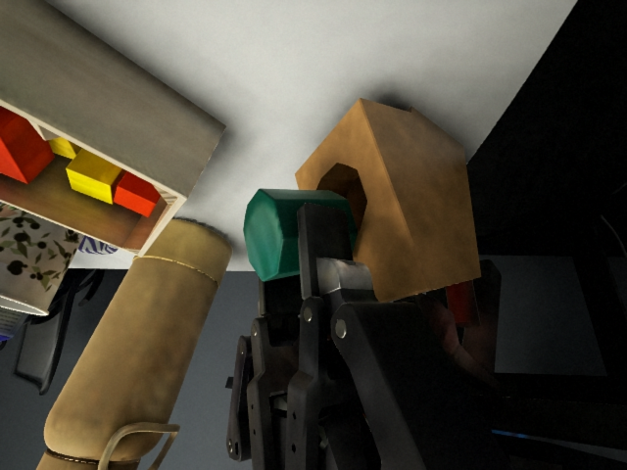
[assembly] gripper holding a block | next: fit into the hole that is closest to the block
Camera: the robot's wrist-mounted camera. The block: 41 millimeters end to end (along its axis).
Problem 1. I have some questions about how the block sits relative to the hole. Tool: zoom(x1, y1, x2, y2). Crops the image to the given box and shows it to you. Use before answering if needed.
zoom(210, 100, 420, 310)
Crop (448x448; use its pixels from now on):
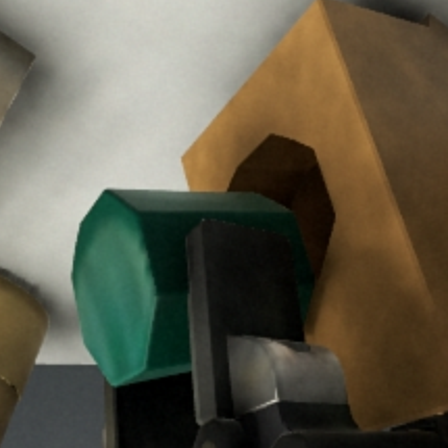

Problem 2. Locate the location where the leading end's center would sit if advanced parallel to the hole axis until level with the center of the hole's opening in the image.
(269, 277)

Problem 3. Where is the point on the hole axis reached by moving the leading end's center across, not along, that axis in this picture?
(260, 220)

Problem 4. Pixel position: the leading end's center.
(259, 277)

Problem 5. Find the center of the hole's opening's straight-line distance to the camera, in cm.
15.4 cm

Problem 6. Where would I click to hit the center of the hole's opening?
(271, 220)

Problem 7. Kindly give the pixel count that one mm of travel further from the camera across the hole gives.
2.6

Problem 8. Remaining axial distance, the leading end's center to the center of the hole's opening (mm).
3.3 mm

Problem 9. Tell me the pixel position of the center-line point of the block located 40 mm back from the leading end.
(108, 288)

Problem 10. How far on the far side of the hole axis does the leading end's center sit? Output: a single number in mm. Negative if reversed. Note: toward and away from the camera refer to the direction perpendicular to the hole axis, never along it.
1.1

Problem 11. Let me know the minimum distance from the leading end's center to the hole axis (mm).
13.9 mm
